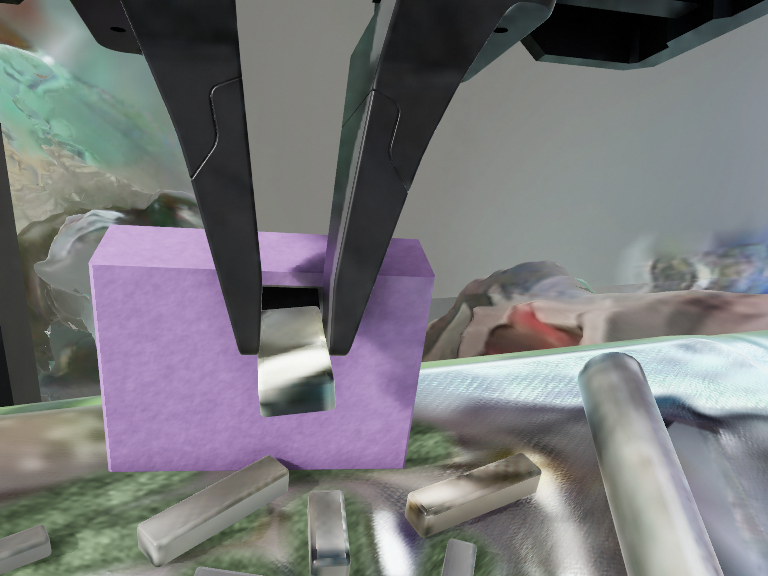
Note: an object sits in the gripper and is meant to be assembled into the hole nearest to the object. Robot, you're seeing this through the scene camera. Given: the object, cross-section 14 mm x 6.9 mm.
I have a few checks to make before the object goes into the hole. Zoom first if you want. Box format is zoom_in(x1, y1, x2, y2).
zoom_in(170, 240, 390, 460)
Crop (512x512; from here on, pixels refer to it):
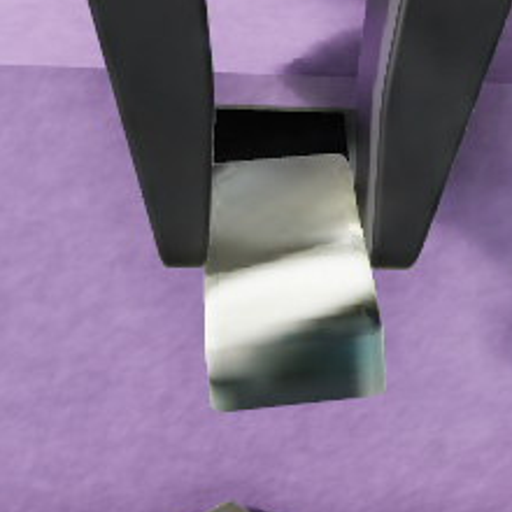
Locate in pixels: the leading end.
[277, 186]
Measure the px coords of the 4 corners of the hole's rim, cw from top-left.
[189, 107], [359, 113], [353, 198], [187, 194]
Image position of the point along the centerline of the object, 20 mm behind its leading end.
[288, 285]
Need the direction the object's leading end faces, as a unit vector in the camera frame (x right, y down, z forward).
[-0.17, -0.39, 0.91]
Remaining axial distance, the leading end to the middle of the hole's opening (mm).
9.2 mm
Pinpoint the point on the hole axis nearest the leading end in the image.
[274, 199]
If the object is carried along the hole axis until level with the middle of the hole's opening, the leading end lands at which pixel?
[276, 141]
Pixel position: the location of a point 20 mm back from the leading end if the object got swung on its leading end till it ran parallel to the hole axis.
[280, 302]
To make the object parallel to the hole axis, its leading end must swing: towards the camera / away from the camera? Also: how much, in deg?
towards, 5°
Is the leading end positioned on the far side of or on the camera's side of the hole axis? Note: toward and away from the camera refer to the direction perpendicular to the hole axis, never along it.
camera's side
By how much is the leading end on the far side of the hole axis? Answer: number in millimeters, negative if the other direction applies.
-1.5
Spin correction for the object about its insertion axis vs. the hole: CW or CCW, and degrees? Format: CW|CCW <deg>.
CW 6
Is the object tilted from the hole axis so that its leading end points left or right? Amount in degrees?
left, 2°
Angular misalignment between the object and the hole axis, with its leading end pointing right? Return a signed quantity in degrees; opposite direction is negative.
-2
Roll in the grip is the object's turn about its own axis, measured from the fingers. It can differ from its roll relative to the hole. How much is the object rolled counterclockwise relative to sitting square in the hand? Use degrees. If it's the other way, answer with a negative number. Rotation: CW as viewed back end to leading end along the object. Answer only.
7
